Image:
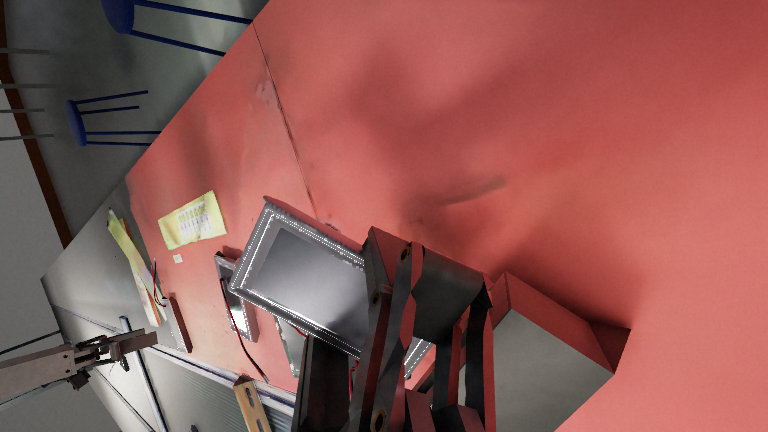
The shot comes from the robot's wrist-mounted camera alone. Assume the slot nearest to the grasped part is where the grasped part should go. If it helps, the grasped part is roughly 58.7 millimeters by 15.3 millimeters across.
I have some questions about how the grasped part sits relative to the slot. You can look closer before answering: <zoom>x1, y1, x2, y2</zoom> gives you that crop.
<zoom>170, 92, 510, 432</zoom>
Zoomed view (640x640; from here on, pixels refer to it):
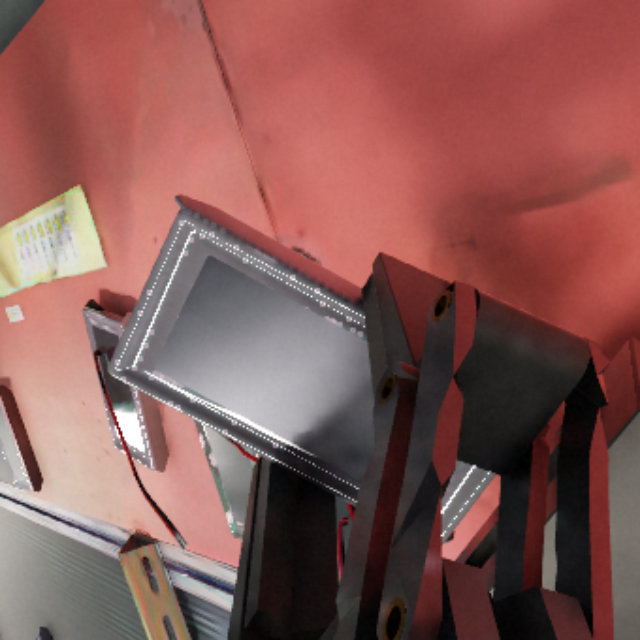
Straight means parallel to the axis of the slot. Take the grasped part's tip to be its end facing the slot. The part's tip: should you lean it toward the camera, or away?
toward
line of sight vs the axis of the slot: 76°
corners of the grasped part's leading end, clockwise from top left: (553, 400), (555, 410), (451, 544), (452, 532)
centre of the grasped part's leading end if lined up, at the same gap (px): (483, 505)
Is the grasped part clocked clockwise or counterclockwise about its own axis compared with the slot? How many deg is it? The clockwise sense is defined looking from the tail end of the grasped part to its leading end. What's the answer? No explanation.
counterclockwise, 1°
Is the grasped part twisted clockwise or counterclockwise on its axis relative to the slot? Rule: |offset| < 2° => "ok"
ok
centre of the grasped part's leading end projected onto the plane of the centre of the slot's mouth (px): (524, 490)
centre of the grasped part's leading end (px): (500, 474)
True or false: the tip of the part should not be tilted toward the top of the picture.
True
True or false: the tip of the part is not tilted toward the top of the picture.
False
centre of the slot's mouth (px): (507, 521)
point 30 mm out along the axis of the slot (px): (419, 462)
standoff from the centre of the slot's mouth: 8.0 mm
